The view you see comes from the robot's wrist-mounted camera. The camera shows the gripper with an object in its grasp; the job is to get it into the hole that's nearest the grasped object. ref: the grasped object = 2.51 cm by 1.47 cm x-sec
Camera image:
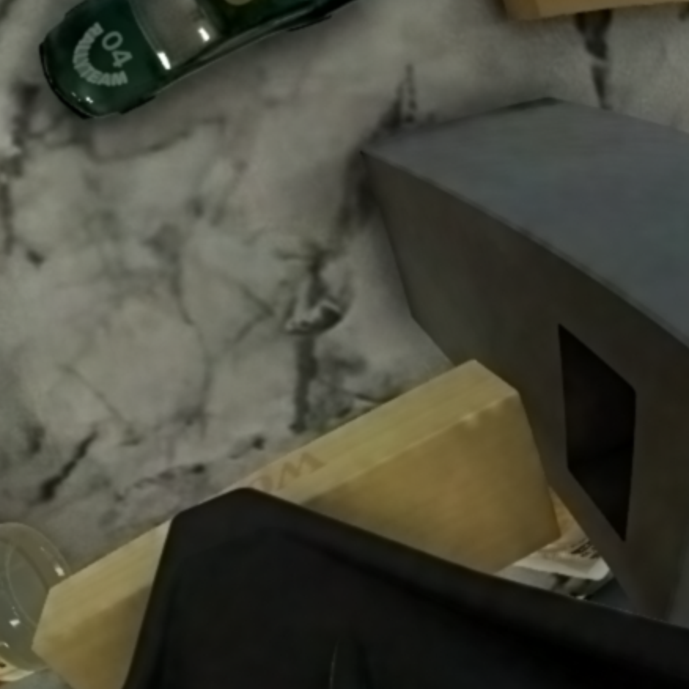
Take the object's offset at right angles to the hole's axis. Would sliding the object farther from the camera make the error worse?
Yes
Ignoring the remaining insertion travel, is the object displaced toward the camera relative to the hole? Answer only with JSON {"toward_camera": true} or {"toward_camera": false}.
{"toward_camera": false}
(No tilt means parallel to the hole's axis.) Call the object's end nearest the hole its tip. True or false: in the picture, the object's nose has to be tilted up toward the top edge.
False
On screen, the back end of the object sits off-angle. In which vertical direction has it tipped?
Down
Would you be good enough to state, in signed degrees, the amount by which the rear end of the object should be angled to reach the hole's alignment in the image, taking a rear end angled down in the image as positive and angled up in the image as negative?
-5°
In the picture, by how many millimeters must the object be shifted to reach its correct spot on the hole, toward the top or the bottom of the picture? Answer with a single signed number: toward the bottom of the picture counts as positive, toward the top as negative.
+2.6 mm
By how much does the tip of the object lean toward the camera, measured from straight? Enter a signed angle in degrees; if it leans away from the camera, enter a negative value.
3°
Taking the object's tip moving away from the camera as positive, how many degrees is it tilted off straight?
-3°
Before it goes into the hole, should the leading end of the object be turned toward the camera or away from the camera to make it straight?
away
